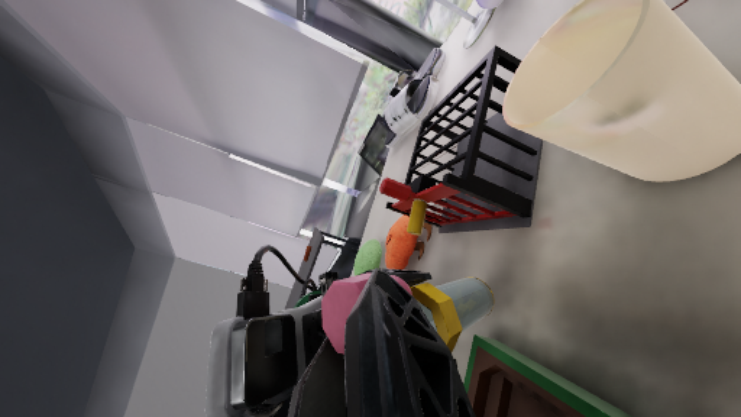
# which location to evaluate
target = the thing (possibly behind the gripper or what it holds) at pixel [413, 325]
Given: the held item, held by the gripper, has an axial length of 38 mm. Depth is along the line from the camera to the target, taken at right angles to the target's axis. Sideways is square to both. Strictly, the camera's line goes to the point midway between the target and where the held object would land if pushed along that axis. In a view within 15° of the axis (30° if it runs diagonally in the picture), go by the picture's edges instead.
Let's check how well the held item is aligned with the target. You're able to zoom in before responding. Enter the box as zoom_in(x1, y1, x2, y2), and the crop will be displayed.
zoom_in(250, 210, 450, 410)
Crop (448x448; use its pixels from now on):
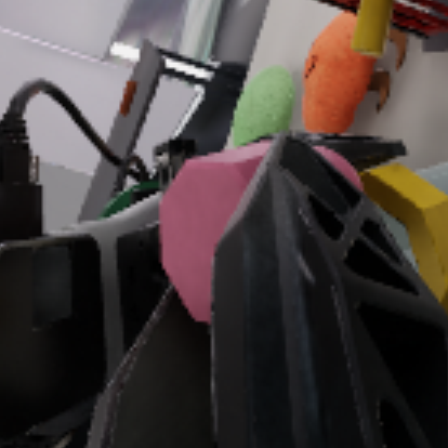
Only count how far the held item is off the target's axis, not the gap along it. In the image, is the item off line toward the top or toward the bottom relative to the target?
Toward the top
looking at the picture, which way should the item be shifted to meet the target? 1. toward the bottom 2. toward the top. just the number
1
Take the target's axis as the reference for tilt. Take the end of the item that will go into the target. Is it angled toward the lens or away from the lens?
Away from the lens
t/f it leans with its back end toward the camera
true
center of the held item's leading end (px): [328, 193]
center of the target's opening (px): [366, 258]
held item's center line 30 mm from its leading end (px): [240, 231]
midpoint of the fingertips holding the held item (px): [243, 201]
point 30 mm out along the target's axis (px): [275, 300]
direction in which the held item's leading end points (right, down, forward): [0.62, 0.06, 0.78]
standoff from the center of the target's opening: 5.5 mm
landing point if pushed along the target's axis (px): [342, 189]
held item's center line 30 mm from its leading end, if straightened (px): [231, 220]
